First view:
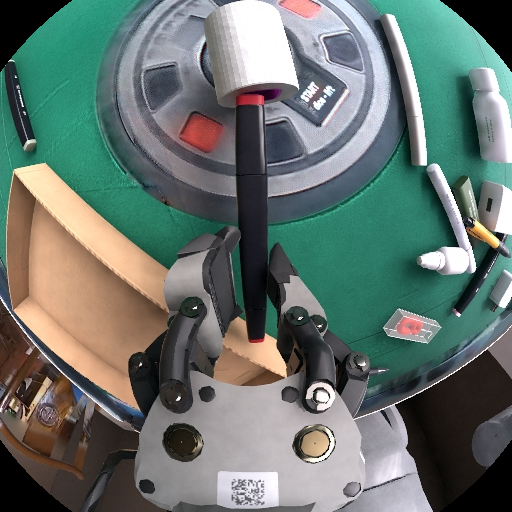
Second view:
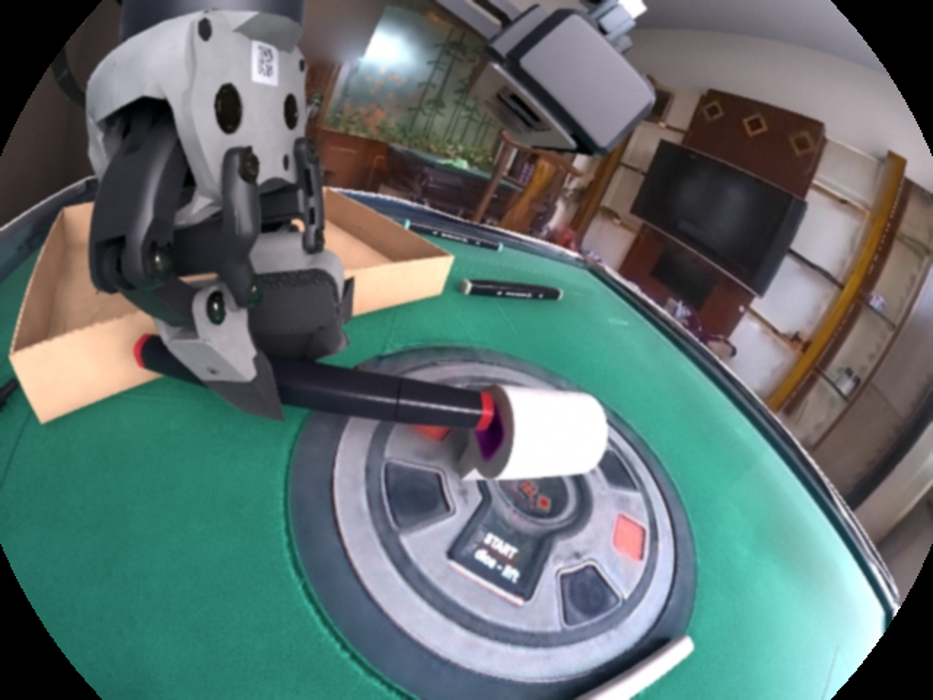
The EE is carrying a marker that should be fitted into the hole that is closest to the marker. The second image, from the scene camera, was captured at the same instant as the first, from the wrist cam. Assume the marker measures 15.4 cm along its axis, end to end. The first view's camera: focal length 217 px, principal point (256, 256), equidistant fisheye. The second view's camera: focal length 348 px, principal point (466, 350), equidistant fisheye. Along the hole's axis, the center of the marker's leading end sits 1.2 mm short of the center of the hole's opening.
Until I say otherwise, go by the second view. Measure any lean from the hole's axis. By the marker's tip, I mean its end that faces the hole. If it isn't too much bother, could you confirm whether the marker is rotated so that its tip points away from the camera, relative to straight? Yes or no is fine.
No

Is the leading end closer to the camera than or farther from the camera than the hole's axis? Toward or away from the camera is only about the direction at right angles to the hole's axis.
Closer

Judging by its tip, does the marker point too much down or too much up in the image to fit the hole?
down

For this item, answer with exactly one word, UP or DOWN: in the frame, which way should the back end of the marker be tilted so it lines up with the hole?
DOWN
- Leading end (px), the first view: (249, 96)
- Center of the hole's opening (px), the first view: (258, 96)
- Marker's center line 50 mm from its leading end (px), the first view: (251, 198)
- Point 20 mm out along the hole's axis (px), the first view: (266, 134)
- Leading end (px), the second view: (489, 411)
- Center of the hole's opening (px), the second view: (488, 431)
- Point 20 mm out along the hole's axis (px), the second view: (442, 429)
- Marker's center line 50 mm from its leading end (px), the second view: (362, 394)
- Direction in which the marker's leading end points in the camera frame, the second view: [0.96, 0.16, 0.22]
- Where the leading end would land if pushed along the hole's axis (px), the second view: (491, 412)
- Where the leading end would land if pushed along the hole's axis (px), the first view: (248, 94)
